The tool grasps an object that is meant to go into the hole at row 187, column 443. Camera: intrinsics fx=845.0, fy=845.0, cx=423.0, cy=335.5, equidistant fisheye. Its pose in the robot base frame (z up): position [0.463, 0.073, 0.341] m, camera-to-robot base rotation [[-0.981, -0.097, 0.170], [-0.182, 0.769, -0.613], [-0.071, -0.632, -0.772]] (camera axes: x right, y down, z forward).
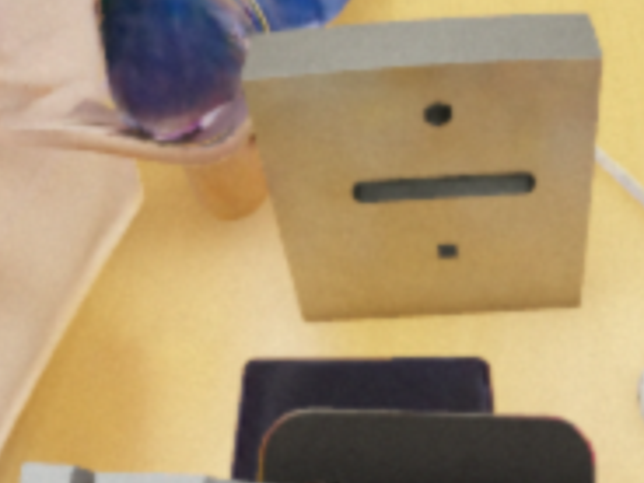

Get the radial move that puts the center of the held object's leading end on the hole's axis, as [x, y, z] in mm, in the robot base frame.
[-24.4, -4.8, -31.5]
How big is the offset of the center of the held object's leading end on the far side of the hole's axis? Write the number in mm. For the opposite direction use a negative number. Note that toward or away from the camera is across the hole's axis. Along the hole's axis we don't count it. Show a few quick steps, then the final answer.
Leading end at [366, 362], hole at [443, 187]
Gap along the axis ≈ 115.7 mm
Pushed straight in, it lands at [376, 132]
Its miss has a component of 55.1 px towards the camera
Scale that way ≈ 1.88 px/mm
Offset = 55.1 / 1.88 = 29.3 mm
Answer: -29.3
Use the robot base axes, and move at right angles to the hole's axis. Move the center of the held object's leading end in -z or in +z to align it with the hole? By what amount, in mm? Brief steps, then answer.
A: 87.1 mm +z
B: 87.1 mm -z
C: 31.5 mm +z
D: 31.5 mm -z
Move right ≈ 27.4 mm, along [-0.98, -0.19, -0.08]
Move away from the camera ≈ 29.3 mm, along [0.08, 0.02, -1.00]
z: 27.4 × -0.08 + 29.3 × -1.0 = -31.5 mm
Answer: D
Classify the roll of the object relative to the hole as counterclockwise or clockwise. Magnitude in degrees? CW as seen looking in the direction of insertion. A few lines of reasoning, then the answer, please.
Across its leading end, its midline runs from [247, 362] to [486, 361]
Matched to the hole, that would run from [249, 369] to [486, 354]
So it's rolled about 5° clockwise
Answer: 5 degrees clockwise
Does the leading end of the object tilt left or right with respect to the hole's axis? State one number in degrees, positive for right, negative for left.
-1
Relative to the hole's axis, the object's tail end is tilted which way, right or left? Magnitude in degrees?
1 degree right
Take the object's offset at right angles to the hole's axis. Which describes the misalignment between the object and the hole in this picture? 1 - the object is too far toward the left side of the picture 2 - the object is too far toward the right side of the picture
1
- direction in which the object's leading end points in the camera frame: [-0.03, -0.77, 0.63]
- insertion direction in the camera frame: [-0.01, -0.77, 0.63]
